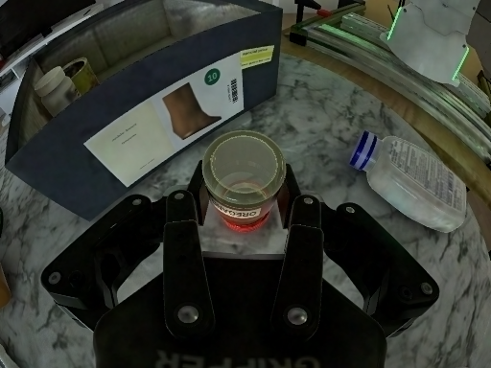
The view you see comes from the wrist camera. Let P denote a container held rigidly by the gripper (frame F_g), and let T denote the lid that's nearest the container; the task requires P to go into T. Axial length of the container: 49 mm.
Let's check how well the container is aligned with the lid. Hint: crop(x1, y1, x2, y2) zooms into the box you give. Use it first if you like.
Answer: crop(180, 130, 340, 290)
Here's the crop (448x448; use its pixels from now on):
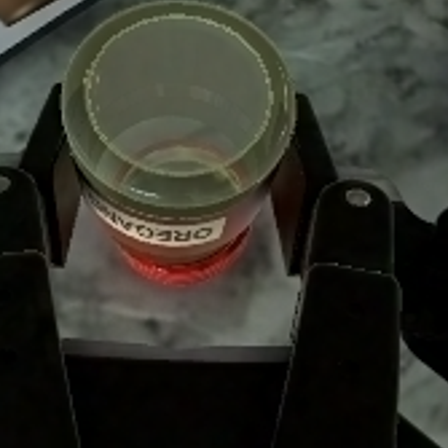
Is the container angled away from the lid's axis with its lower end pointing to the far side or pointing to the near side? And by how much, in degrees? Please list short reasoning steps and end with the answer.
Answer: If it were straight, the container would be seen about 25° from end-on
It's seen about 22° from end-on
Its rear end leans 25 - 22 = 3° to the near side, so its lower end points to the far side
So: 3° to the far side
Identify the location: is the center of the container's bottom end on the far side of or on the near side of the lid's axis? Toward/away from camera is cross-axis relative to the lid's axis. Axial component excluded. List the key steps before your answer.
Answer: Lower end at (172, 186), lid at (179, 202)
Gap along the axis ≈ 28.0 mm
Pushed straight in, it lands at (177, 226)
Its miss has a component of 24.0 px to the near side
Scale that way ≈ 3.14 px/mm
Offset = 24.0 / 3.14 = 7.6 mm
So: Near side
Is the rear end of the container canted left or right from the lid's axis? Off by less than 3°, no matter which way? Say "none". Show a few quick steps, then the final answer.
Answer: Lower end at (172, 186)
30 mm back along its center line: (175, 133)
If it were straight, that would be at (165, 127)
The difference has a component of 9.8 px right
At about 4.79 px/mm, that's 9.8 / 4.79 = 2.0 mm
Its rear end leans asin(2.0 / 30) = 4° that way, so its lower end points left
So: Right
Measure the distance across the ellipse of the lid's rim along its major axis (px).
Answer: 135
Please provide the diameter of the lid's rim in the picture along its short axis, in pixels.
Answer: 122
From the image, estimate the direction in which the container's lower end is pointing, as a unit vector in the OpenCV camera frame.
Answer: [-0.04, 0.42, 0.91]
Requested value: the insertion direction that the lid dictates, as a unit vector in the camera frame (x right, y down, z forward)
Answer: [0.04, 0.47, 0.88]
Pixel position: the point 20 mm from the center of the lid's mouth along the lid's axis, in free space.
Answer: (176, 172)
